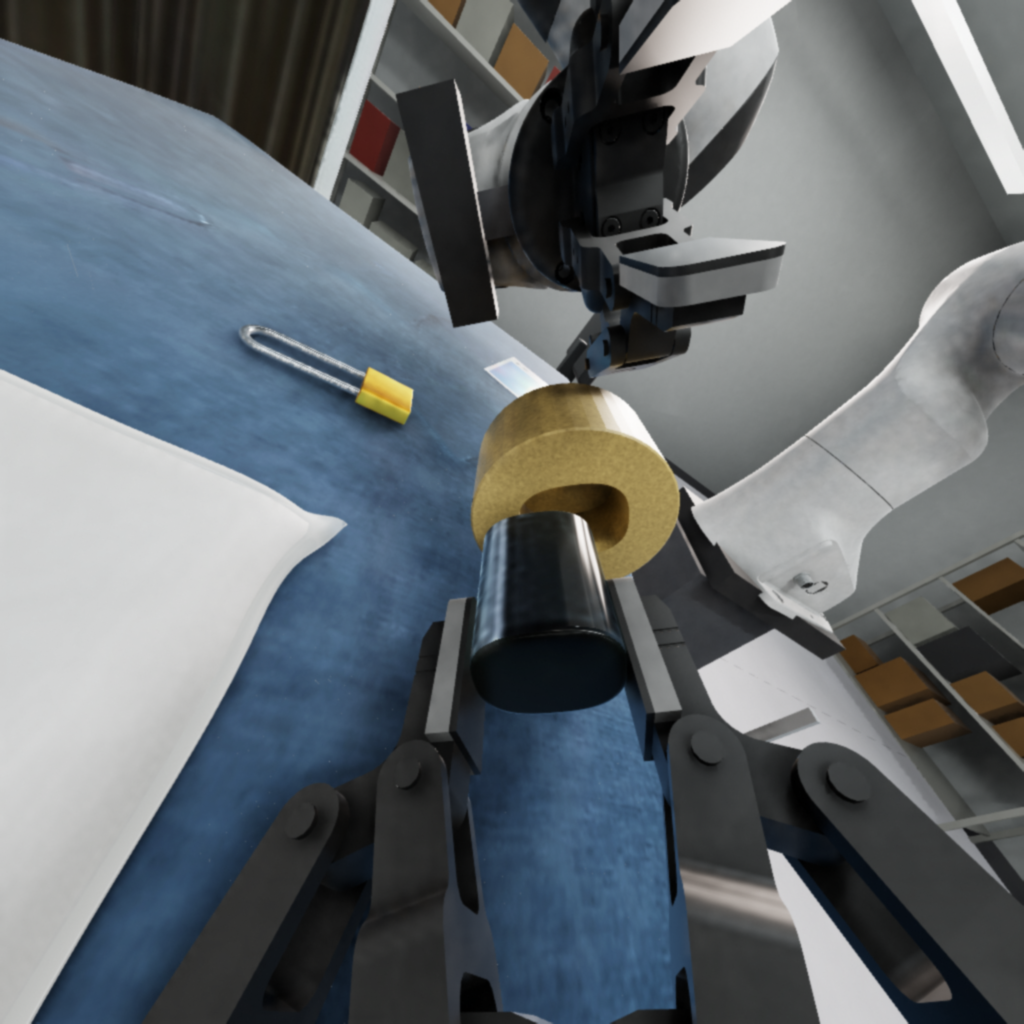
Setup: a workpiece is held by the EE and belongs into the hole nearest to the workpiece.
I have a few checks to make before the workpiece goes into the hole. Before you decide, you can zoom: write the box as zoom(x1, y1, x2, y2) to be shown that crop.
zoom(410, 420, 760, 770)
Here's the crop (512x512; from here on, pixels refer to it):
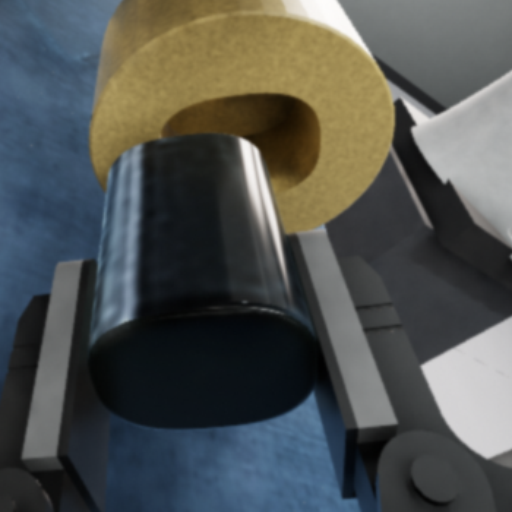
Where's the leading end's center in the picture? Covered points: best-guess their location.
(188, 190)
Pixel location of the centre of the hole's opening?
(239, 151)
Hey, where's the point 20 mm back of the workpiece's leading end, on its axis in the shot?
(193, 249)
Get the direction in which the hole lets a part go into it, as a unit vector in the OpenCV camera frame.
[0.00, -0.61, 0.79]
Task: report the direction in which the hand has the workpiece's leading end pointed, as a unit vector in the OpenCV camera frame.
[0.01, -0.52, 0.85]
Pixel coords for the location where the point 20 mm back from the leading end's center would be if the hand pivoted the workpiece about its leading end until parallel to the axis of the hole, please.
(193, 256)
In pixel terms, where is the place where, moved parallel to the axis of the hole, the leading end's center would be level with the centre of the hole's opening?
(186, 161)
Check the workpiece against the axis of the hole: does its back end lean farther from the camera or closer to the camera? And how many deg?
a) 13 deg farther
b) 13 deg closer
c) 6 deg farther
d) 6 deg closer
d
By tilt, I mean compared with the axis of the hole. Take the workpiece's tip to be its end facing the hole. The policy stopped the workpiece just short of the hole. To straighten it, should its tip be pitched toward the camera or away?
Its tip should be pitched toward the camera.
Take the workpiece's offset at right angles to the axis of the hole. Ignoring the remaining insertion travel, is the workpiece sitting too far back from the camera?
Yes.
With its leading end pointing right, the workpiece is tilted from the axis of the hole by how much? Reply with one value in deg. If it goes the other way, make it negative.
-1
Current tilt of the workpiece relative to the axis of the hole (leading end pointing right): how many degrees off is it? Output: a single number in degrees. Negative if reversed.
-1
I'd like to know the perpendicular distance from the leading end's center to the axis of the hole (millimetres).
13.6
